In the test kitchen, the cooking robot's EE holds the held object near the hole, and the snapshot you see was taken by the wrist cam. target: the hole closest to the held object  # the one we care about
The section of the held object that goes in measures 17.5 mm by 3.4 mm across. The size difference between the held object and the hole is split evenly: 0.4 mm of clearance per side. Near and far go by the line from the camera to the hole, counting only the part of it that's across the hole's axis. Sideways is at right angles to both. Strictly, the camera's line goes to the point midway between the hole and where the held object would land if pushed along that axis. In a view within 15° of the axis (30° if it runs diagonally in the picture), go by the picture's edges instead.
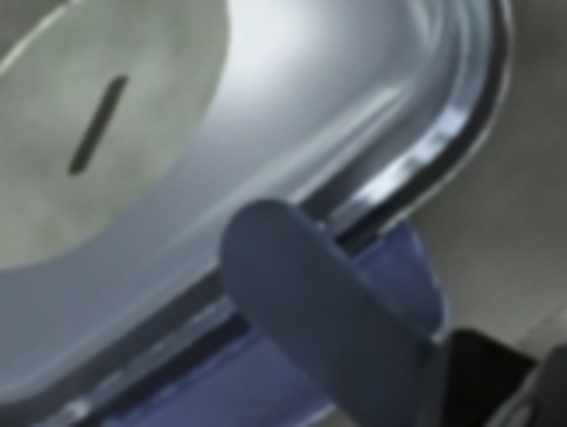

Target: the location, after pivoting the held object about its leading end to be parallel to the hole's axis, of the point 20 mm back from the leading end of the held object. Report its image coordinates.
(336, 311)
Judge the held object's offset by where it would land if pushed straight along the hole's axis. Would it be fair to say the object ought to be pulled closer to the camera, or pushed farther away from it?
pulled
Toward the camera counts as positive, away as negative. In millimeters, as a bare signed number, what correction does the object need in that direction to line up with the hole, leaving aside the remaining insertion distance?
2.5
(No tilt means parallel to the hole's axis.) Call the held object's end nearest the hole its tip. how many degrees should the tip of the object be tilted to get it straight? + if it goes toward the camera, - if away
+5°
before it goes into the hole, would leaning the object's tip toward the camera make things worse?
no
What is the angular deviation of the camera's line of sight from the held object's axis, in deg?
63
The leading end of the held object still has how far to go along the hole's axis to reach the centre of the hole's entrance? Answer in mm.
25.2 mm
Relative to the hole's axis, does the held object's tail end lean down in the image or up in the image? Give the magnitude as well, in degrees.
3 degrees down
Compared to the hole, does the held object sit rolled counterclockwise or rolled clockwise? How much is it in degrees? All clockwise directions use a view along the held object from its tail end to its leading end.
1 degree clockwise
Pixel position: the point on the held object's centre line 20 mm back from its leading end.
(328, 315)
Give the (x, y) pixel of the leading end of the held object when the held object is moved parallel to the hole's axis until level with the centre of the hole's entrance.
(113, 121)
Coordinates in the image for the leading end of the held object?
(231, 223)
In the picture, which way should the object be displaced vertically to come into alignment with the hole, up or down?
Down
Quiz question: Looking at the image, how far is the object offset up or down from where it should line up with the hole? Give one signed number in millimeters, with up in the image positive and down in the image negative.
+2.1 mm
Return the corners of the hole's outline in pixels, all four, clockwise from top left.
(112, 76), (131, 75), (83, 173), (65, 176)
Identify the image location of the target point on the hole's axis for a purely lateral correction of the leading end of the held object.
(216, 230)
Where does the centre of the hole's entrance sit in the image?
(97, 126)
